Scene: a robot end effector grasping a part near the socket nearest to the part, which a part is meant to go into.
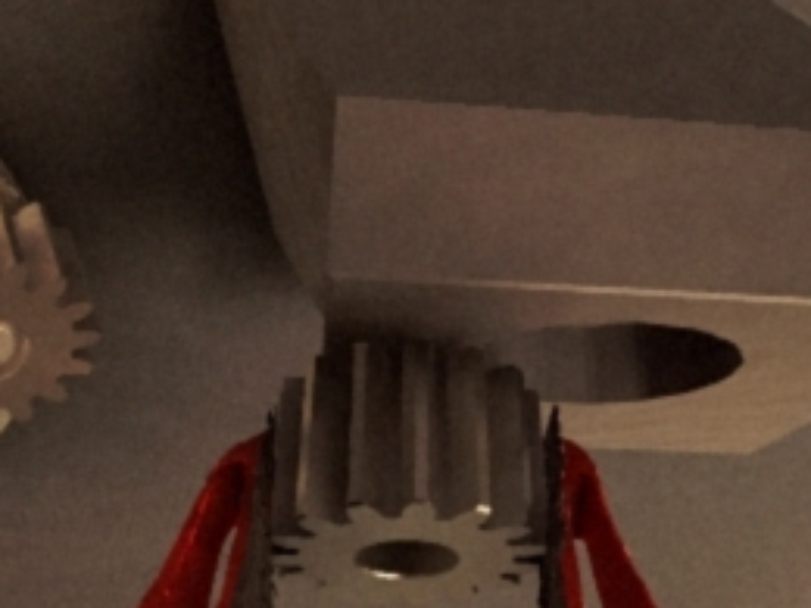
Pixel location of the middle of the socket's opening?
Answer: (598, 368)
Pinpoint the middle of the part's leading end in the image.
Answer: (407, 406)
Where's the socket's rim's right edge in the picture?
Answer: (741, 367)
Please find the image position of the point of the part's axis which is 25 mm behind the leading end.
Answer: (406, 557)
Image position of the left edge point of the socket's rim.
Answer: (458, 369)
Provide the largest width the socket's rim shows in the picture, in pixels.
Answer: 283 px
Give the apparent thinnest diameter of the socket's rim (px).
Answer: 81 px
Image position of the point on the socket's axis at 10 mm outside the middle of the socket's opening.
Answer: (601, 427)
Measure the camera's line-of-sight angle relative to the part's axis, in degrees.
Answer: 62 degrees
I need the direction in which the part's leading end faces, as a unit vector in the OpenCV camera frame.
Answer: [-0.01, -0.81, 0.58]
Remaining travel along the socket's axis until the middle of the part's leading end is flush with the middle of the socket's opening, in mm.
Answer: 7 mm
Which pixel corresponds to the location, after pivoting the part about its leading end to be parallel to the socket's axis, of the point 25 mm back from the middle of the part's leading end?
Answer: (404, 566)
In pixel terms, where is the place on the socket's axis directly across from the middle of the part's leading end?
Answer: (600, 409)
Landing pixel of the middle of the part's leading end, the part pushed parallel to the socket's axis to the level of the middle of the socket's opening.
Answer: (408, 365)
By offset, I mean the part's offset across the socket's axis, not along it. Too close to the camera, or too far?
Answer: Too close.
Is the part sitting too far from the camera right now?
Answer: No
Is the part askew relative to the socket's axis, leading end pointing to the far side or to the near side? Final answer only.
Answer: far side
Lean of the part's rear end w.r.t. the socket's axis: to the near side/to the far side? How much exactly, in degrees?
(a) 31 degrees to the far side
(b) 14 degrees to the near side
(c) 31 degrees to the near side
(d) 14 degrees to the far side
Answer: b
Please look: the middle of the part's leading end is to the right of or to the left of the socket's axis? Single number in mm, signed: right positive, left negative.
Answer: -31
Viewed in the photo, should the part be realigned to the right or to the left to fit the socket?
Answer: Right
